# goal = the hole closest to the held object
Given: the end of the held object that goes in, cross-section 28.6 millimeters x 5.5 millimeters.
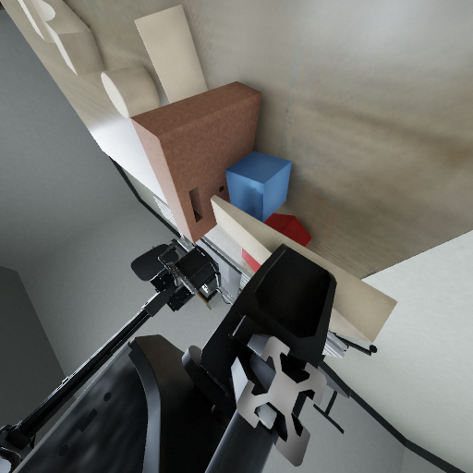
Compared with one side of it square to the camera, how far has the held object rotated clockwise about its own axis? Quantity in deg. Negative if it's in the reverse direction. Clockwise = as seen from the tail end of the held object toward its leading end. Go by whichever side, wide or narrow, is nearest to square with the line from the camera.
20
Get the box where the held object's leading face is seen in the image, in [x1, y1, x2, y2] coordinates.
[209, 194, 220, 223]
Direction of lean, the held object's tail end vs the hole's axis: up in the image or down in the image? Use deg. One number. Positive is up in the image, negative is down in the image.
1
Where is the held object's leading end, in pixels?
(215, 210)
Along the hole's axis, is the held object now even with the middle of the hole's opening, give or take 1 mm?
No
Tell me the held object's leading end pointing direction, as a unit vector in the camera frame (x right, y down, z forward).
[-0.76, -0.60, 0.27]
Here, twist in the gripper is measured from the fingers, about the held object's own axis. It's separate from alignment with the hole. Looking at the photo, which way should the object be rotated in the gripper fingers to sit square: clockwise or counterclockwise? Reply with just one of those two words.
clockwise
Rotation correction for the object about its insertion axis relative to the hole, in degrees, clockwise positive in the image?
+8
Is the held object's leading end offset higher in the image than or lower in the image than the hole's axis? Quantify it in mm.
Higher, 5.3 mm
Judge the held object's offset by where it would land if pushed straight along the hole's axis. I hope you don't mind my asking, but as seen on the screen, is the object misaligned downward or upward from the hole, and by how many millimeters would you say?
Upward, 5.3 mm
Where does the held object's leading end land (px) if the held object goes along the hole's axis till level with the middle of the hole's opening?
(203, 200)
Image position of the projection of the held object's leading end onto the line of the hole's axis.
(209, 216)
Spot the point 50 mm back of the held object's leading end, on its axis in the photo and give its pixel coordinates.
(283, 262)
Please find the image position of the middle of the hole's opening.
(196, 206)
